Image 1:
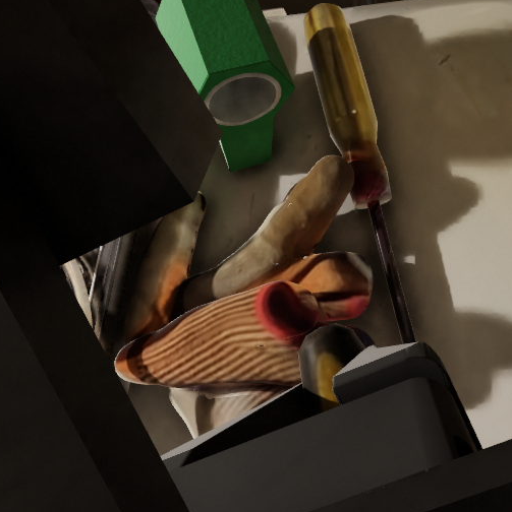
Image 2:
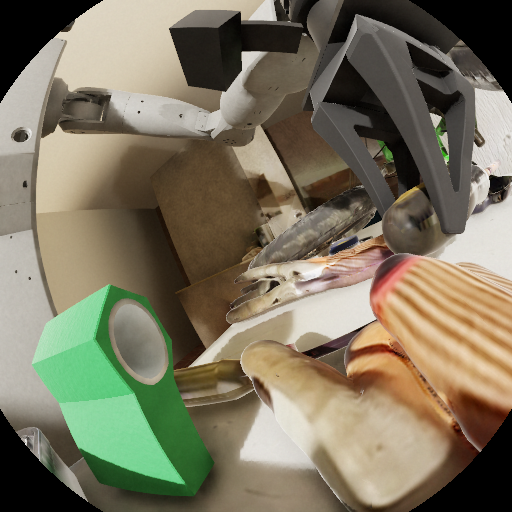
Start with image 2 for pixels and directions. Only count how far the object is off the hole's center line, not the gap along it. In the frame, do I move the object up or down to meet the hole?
up

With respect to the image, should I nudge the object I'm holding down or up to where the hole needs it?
up

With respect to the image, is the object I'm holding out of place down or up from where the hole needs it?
down

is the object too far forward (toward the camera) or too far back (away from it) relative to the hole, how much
too far forward, 4 mm
